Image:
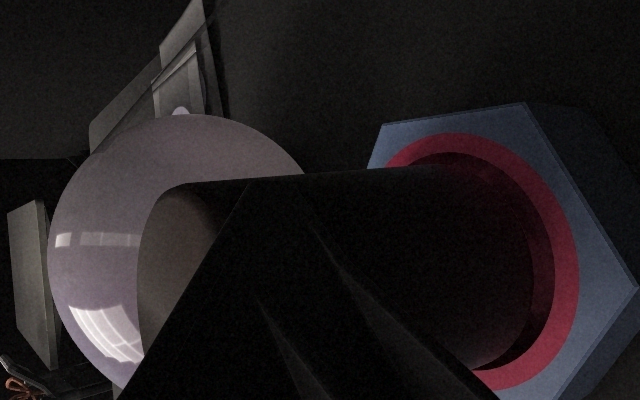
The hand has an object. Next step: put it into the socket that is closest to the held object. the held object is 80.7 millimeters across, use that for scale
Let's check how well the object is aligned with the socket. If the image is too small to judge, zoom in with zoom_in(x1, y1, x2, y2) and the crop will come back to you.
zoom_in(260, 20, 640, 400)
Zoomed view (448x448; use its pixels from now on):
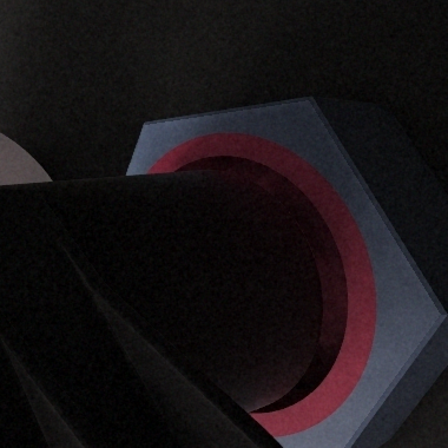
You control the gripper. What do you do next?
Move the object 3.8 mm nearer to the camera. Then guide it straight in.
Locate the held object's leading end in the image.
(209, 288)
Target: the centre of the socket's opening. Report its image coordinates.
(220, 283)
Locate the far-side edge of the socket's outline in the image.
(135, 303)
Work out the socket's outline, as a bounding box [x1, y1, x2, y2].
[131, 156, 347, 413]
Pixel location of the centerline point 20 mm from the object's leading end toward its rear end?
(169, 296)
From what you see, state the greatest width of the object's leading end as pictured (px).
245 px
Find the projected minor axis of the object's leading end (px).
193 px
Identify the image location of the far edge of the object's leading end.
(129, 306)
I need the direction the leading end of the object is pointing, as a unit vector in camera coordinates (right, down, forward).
[0.78, -0.05, 0.62]
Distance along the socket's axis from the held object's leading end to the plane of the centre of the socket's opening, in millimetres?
1.7 mm
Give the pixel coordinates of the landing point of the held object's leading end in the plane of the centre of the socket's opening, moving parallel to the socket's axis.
(212, 287)
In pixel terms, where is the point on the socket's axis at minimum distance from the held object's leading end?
(217, 284)
